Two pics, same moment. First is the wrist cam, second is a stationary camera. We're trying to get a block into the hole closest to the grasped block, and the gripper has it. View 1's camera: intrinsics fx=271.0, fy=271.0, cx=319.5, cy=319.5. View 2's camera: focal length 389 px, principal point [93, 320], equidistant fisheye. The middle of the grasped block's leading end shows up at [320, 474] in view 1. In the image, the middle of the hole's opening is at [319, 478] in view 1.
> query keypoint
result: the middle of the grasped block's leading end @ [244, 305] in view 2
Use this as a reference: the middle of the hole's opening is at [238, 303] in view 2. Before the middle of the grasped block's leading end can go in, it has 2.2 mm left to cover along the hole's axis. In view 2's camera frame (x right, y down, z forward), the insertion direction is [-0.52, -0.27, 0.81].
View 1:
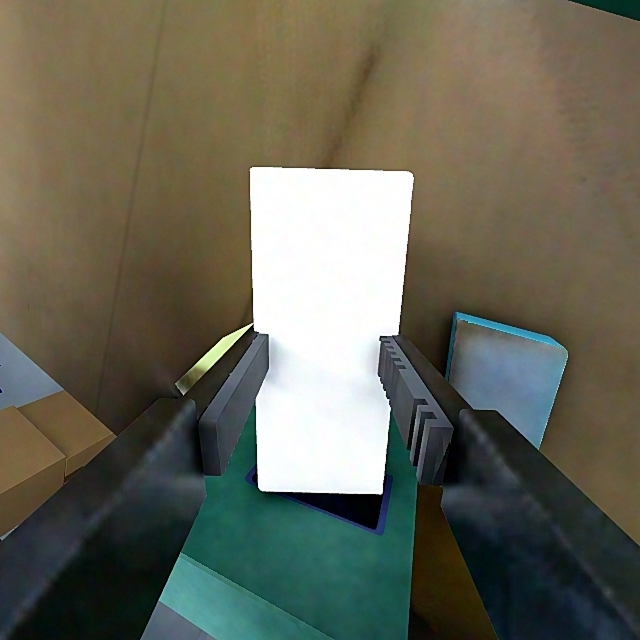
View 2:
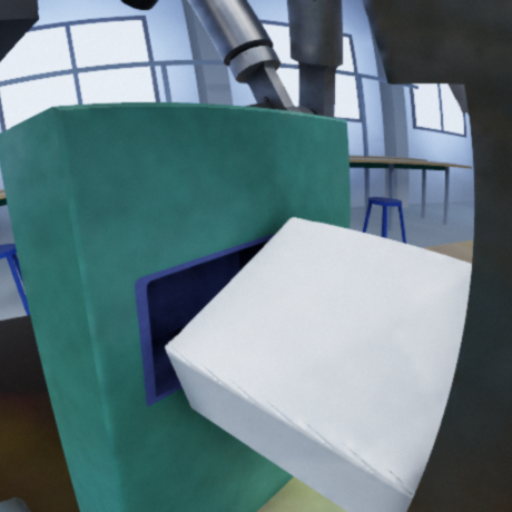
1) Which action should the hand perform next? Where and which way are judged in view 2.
Tilt the block's tail end 2.5 degrees toward the top of the picture and 3.0 degrees toward the viewer, pivoting on its leading end. Twist it 22.3 degrees clockwise, as seen from its tail end. Then slide it straight in.
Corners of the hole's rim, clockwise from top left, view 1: [279, 441], [387, 476], [376, 530], [249, 480]
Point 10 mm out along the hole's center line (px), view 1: [319, 456]
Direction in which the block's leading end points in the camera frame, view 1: [-0.02, 0.98, 0.20]
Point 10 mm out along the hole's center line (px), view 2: [276, 316]
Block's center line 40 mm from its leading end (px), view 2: [426, 380]
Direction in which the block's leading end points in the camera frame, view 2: [-0.55, -0.32, 0.78]
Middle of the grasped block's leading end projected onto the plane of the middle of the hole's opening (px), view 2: [237, 302]
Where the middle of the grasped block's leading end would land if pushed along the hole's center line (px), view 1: [320, 479]
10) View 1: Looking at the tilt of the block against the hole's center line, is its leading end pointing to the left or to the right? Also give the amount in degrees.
Right, 0.2 degrees
